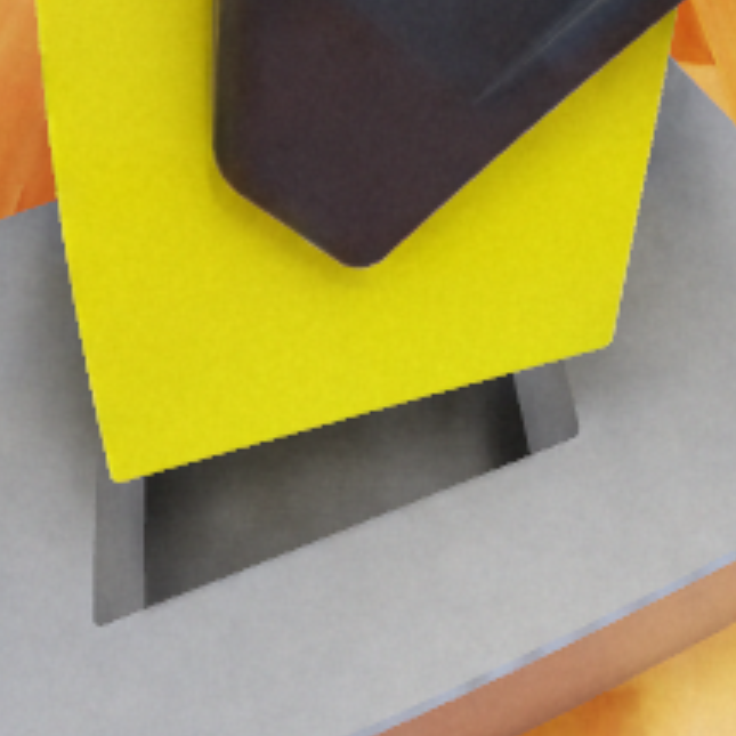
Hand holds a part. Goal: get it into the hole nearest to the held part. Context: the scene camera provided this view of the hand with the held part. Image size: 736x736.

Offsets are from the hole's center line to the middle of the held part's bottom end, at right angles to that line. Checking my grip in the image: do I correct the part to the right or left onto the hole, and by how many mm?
Left, 3.2 mm
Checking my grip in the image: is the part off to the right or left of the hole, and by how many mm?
Right, 3.2 mm
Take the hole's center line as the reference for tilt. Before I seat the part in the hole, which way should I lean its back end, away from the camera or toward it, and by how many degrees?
Toward the camera, by 16 degrees.
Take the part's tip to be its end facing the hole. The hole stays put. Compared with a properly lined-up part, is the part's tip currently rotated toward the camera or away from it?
The tip is rotated 16° toward the camera.
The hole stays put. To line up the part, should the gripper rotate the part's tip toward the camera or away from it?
Rotate the tip 16° away from the camera.
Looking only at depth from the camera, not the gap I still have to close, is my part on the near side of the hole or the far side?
It's on the far side.
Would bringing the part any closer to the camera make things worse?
No
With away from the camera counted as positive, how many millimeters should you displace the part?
-1.3 mm
